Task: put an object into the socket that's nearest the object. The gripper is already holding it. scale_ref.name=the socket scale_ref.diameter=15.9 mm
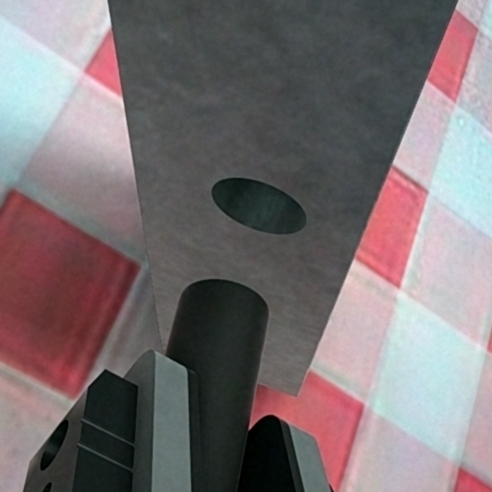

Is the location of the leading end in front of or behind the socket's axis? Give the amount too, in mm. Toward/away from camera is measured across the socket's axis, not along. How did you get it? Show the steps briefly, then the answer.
Leading end at (224, 308), socket at (258, 207)
Gap along the axis ≈ 14.1 mm
Pushed straight in, it lands at (252, 235)
Its miss has a component of 28.3 px away from the viewer
Scale that way ≈ 2.76 px/mm
Offset = 28.3 / 2.76 = 10.3 mm
=> 10.3 mm behind

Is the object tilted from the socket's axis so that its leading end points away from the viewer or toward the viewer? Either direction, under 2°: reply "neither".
away
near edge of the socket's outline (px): (267, 183)
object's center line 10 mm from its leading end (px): (212, 359)
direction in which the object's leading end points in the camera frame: [0.18, -0.72, 0.67]
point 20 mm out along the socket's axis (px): (215, 319)
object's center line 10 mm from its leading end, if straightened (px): (202, 364)
